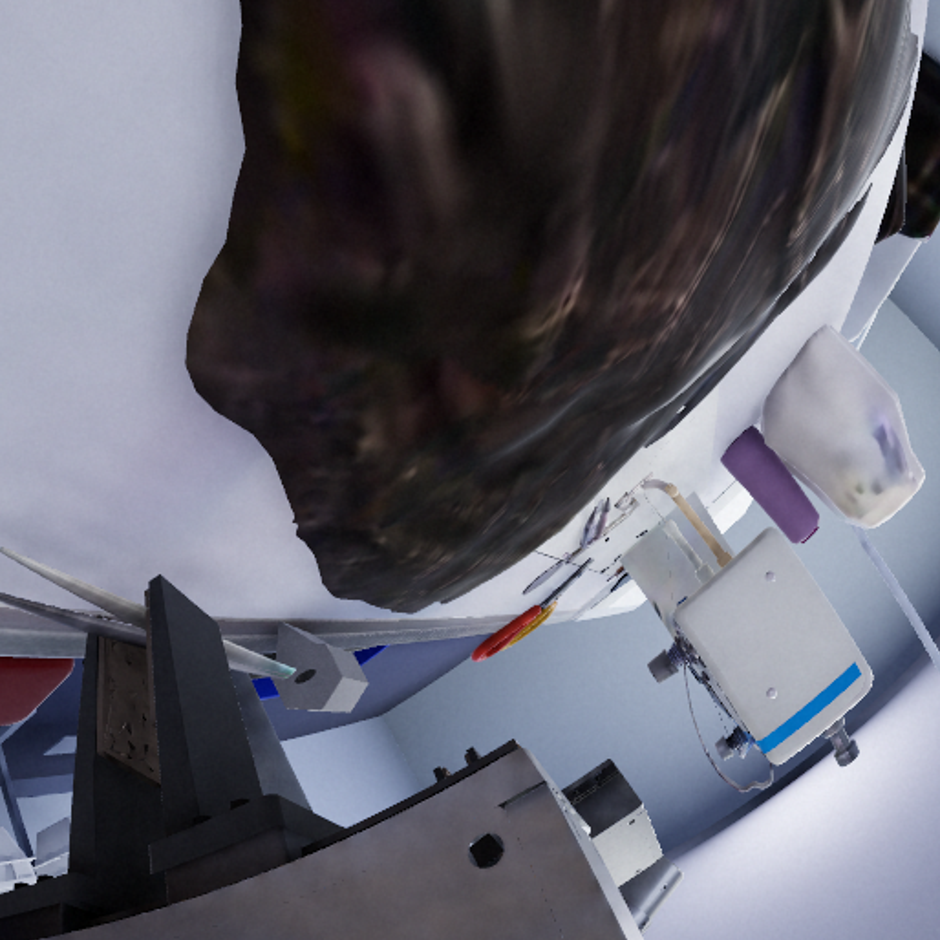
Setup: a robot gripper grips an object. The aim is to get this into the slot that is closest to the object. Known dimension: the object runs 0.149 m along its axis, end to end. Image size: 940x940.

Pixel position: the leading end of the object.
(288, 674)

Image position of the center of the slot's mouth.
(305, 676)

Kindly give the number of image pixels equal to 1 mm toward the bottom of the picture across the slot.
2.2

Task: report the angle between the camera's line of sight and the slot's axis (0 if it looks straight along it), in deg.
21

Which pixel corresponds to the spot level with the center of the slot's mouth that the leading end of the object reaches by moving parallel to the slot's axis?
(315, 679)

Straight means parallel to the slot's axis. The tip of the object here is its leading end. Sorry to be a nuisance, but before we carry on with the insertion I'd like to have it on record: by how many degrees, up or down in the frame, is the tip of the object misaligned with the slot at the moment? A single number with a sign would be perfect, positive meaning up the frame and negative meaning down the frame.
-2°

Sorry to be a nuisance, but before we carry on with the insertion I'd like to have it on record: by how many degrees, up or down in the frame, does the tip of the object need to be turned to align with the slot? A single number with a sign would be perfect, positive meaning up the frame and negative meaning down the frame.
+2°

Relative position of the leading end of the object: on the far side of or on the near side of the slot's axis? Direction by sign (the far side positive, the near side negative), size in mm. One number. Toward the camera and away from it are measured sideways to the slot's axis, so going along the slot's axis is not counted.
-4.8

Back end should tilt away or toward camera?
toward
